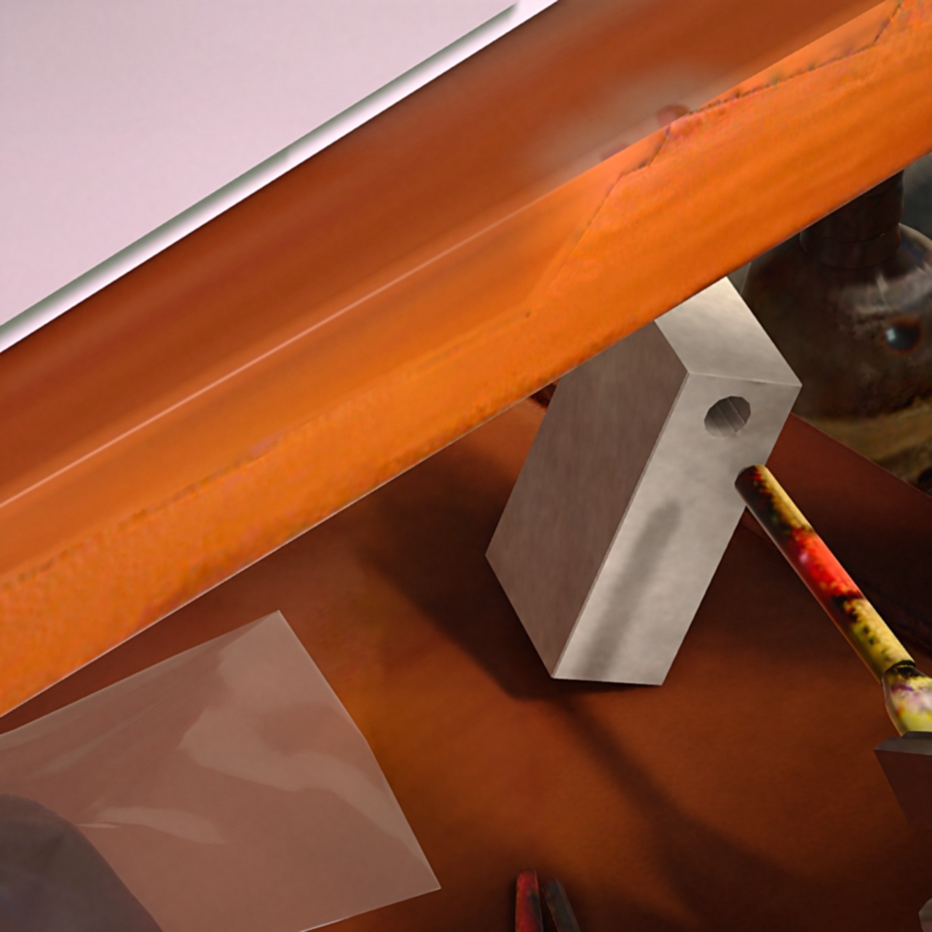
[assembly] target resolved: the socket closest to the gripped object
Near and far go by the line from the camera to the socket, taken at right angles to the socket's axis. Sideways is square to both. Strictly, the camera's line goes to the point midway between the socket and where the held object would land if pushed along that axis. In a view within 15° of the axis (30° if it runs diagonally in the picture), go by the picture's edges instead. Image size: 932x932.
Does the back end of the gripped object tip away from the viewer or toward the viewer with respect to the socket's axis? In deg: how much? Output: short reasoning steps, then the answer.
If it were straight, the gripped object would be seen about 45° from end-on
It's seen about 53° from end-on
Its back end leans 53 - 45 = 8° away from the viewer, so its leading end points toward the viewer
Answer: 8° away

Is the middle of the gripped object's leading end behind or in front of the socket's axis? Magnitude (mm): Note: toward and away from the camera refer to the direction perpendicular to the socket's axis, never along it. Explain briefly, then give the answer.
Leading end at [747, 474], socket at [727, 416]
Gap along the axis ≈ 13.8 mm
Pushed straight in, it lands at [718, 431]
Its miss has a component of 7.4 px away from the viewer
Scale that way ≈ 3.83 px/mm
Offset = 7.4 / 3.83 = 1.9 mm
Answer: 1.9 mm behind

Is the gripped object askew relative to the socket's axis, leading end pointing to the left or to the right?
Left
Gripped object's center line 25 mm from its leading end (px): [814, 562]
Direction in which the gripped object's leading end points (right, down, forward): [-0.43, -0.64, 0.64]
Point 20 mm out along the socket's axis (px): [769, 479]
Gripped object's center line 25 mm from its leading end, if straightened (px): [801, 556]
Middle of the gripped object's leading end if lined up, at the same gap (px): [756, 459]
